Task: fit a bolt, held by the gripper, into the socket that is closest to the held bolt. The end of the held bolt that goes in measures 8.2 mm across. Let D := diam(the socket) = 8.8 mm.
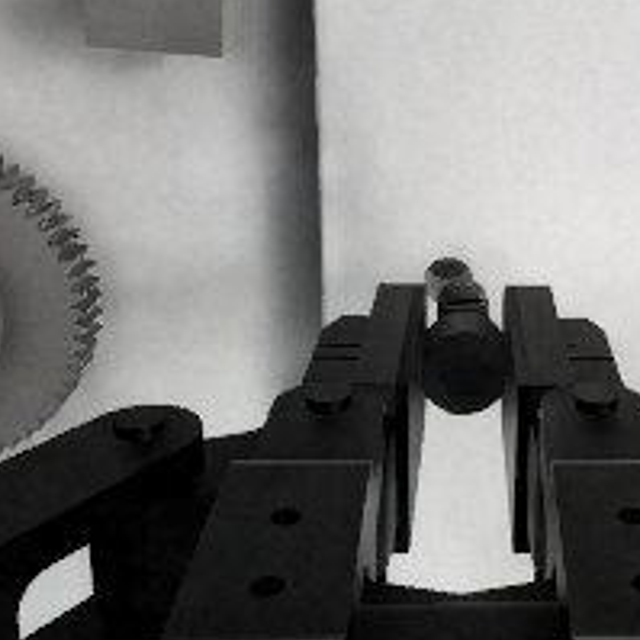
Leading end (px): (463, 302)
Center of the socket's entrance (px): (447, 282)
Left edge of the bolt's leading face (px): (437, 302)
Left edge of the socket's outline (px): (422, 282)
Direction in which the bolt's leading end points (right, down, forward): [-0.06, -0.28, 0.96]
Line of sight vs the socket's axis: 20°
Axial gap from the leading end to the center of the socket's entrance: 19 mm
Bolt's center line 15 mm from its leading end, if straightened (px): (464, 338)
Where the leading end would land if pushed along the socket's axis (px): (462, 264)
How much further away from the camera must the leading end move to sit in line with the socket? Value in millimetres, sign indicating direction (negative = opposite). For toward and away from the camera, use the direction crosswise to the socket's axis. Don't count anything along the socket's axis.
+3
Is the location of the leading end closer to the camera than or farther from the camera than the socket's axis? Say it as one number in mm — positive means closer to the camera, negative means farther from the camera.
+3
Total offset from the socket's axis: 4 mm
